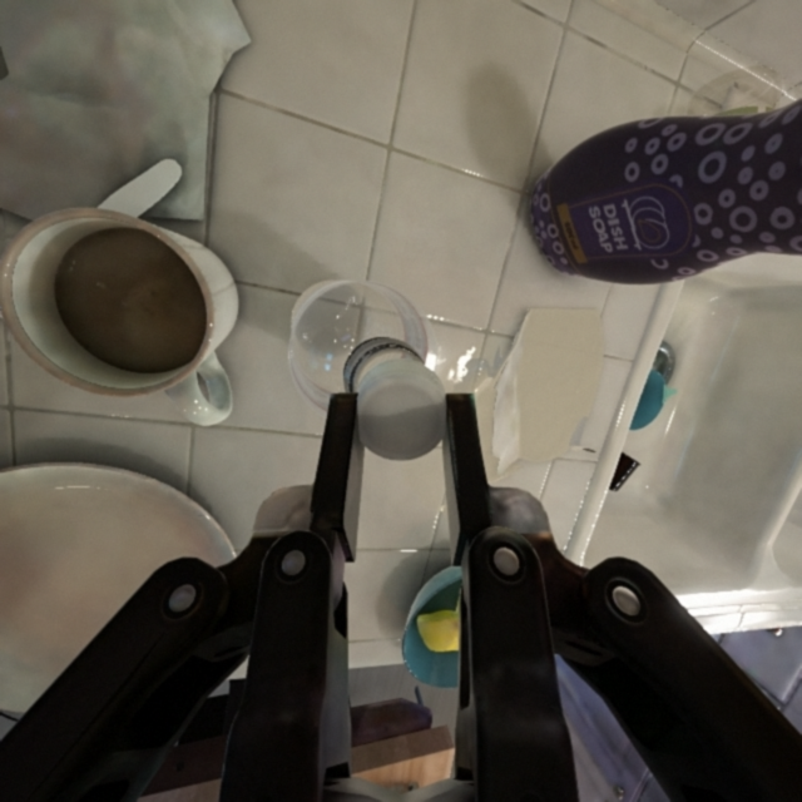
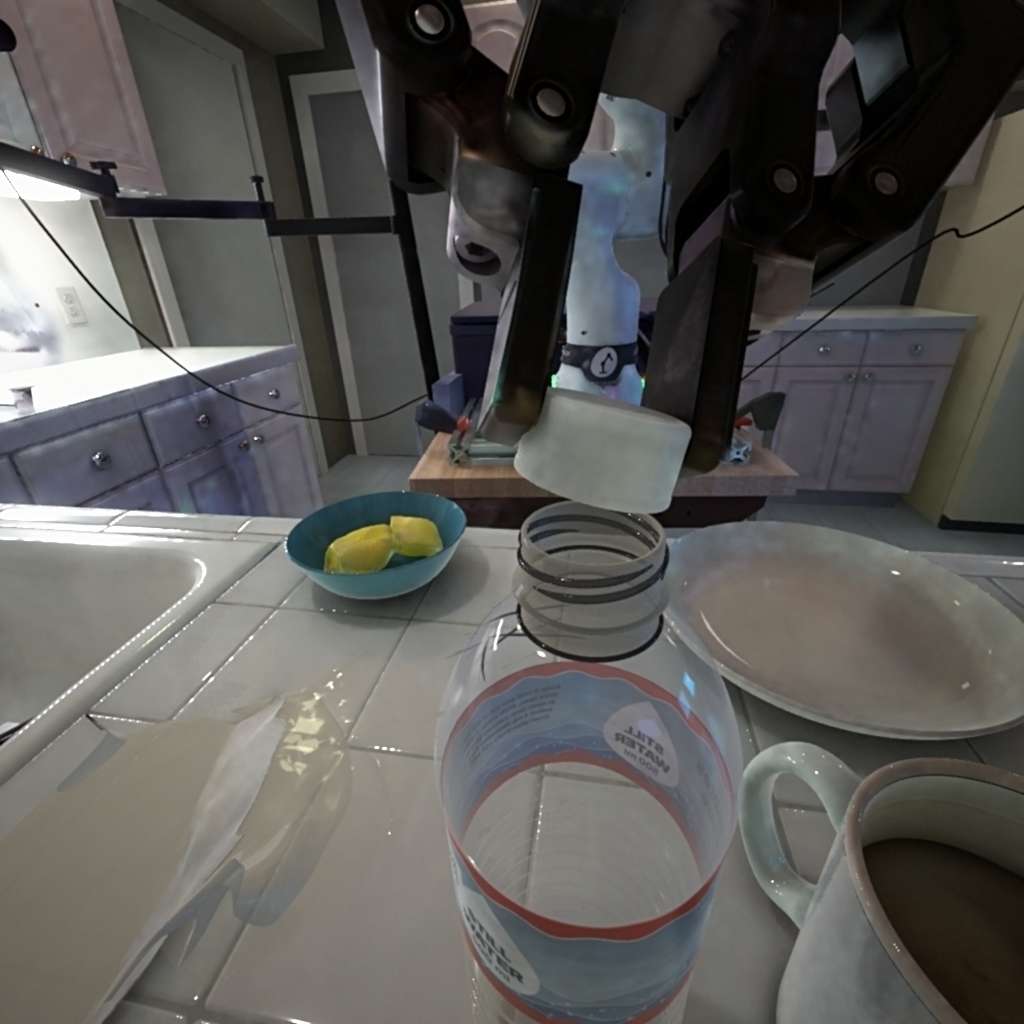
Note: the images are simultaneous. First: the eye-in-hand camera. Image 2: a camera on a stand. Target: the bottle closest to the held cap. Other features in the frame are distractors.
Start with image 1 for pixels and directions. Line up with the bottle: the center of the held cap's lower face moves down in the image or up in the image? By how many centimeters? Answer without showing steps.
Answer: up, 0.18 cm
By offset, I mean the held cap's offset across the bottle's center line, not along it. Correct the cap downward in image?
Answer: No
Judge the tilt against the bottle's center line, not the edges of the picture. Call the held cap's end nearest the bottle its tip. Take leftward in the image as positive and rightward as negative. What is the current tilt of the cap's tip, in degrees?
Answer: -15°
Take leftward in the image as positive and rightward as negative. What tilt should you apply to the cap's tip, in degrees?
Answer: 15°
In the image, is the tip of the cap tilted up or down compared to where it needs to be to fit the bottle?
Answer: up
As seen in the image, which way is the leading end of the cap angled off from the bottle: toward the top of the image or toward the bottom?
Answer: top
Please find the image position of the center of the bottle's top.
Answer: [393, 388]
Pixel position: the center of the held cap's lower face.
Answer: [400, 401]
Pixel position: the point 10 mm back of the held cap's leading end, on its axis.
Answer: [400, 416]
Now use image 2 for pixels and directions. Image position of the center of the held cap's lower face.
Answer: [590, 482]
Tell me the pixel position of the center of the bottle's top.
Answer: [592, 528]
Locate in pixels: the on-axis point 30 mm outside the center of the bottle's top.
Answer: [600, 340]
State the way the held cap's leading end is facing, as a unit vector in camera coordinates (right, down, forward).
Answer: [-0.22, 0.91, 0.34]
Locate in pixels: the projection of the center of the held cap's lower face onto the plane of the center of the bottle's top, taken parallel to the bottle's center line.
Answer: [588, 523]
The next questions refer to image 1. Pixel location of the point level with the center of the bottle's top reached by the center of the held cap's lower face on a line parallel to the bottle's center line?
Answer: [394, 393]
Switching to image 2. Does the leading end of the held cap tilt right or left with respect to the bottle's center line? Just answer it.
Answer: left
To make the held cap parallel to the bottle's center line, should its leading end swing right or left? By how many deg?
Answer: right, 13°
